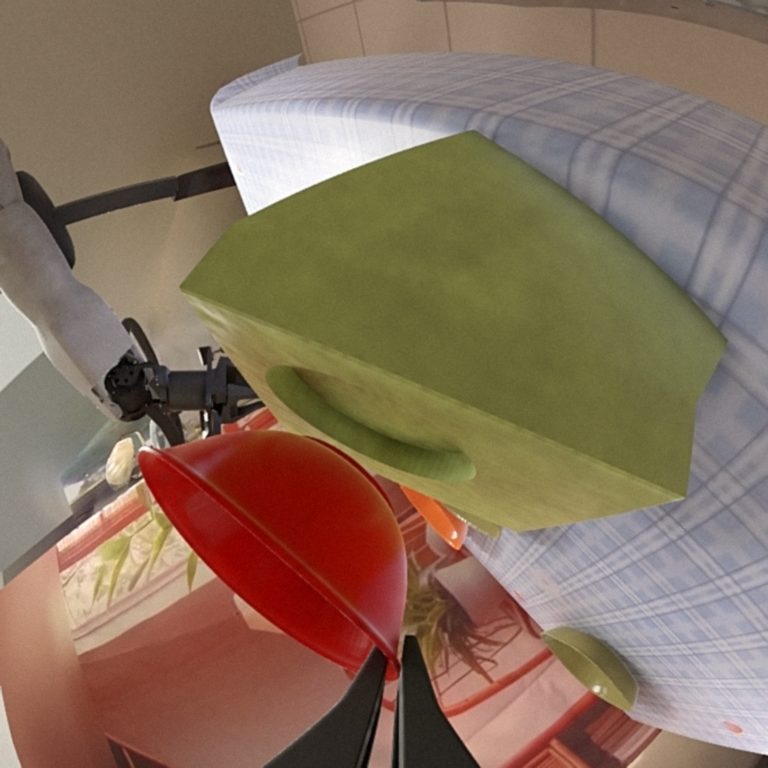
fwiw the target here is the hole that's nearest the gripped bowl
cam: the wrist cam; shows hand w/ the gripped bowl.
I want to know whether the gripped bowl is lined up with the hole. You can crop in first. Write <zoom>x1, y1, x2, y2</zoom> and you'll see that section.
<zoom>130, 290, 560, 720</zoom>
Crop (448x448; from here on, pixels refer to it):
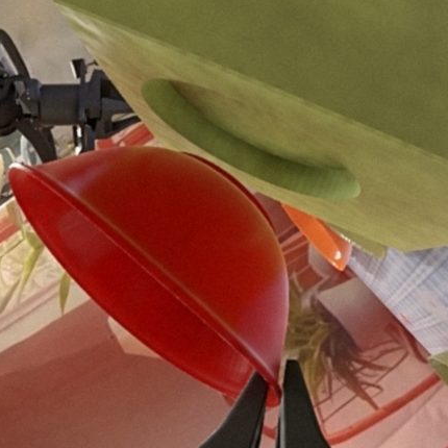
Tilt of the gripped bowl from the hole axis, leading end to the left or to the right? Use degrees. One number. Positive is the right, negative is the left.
13
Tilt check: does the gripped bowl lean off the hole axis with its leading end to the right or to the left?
right
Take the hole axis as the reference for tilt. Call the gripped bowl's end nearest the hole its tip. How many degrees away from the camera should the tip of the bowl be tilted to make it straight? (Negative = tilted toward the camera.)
-25°
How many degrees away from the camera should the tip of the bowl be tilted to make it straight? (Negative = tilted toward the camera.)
-25°
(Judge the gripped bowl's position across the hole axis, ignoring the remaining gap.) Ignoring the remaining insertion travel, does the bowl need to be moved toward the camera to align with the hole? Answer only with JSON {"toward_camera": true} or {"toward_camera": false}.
{"toward_camera": true}
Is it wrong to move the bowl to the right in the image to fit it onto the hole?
No
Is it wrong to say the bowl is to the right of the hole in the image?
Yes
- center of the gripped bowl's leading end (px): (212,210)
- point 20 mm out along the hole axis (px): (218,202)
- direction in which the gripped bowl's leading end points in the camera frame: [0.51, -0.50, 0.70]
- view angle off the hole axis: 76°
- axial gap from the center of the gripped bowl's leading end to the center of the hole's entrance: 21.8 mm
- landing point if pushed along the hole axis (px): (238,159)
